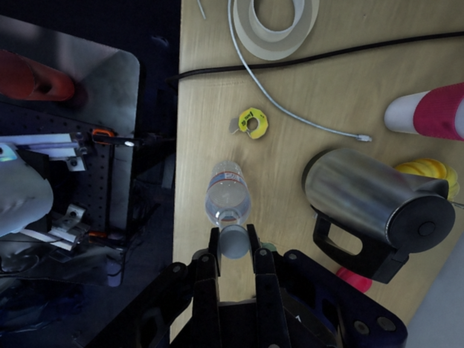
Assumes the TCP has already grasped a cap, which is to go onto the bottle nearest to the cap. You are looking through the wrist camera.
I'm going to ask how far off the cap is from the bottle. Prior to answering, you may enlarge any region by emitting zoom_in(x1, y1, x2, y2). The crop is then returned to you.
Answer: zoom_in(190, 190, 290, 290)
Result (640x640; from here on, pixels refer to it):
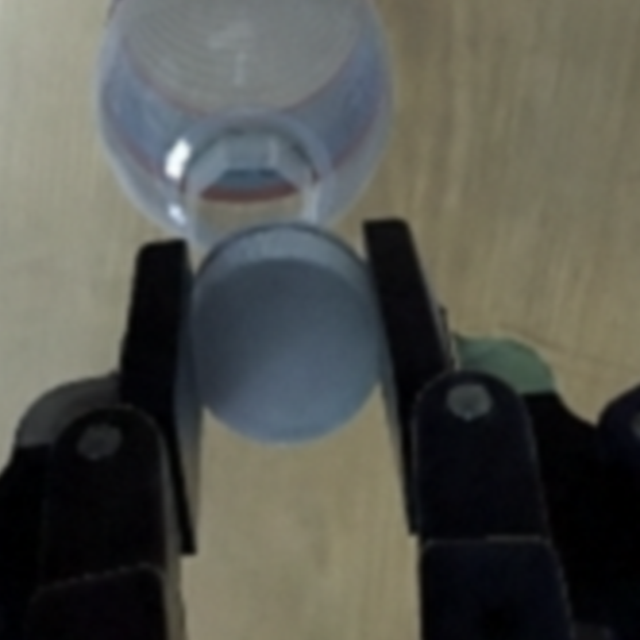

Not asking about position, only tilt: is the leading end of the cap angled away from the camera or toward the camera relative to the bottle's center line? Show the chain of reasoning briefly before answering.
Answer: If it were straight, the cap would be seen about 38° from end-on
It's seen about 25° from end-on
Its rear end leans 38 - 25 = 13° toward the camera, so its leading end points away from the camera
So: away

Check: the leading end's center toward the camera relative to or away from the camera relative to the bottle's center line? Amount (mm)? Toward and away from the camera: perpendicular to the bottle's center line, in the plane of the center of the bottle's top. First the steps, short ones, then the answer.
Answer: Leading end at [282, 312], bottle at [250, 218]
Gap along the axis ≈ 26.0 mm
Pushed straight on, it lands at [274, 213]
Its miss has a component of 3.1 px toward the camera
Scale that way ≈ 5.09 px/mm
Offset = 3.1 / 5.09 = 0.6 mm
So: 0.6 mm toward

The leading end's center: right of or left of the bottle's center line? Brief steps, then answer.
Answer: Leading end at [282, 312], bottle at [250, 218]
Gap along the axis ≈ 26.0 mm
Pushed straight on, it lands at [274, 213]
Its miss has a component of 24.2 px right
Scale that way ≈ 5.84 px/mm
Offset = 24.2 / 5.84 = 4.1 mm
So: right

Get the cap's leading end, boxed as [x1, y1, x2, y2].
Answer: [185, 217, 379, 406]

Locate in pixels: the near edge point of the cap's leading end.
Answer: [277, 217]

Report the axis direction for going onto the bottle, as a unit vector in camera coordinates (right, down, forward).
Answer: [-0.04, -0.29, 0.96]

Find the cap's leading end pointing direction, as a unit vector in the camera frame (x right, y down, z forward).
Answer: [-0.01, -0.07, 1.00]
